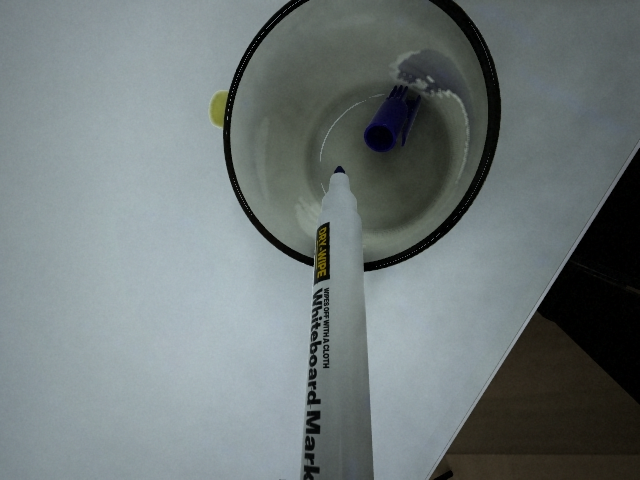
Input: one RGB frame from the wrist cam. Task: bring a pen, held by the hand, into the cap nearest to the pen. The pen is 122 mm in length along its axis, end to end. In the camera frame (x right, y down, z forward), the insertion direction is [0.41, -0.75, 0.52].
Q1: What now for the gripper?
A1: Swing the pen's tail end 20° to the left and 8° away from the viewer, pivoting on its leading end. Shift the pen 9.0 mm to the right and 4.8 mm away from the viewer. Then guide it straight in.
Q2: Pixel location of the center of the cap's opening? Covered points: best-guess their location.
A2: [379, 138]
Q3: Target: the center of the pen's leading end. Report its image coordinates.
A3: [339, 167]
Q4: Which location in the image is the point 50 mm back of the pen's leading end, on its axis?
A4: [338, 278]
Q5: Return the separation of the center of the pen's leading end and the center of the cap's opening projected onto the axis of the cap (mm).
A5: 34.6 mm
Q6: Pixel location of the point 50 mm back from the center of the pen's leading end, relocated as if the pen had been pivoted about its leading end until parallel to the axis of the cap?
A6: [278, 267]
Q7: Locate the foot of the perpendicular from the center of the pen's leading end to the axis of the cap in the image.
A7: [354, 185]
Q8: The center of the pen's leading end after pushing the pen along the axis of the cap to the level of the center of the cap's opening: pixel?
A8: [367, 120]
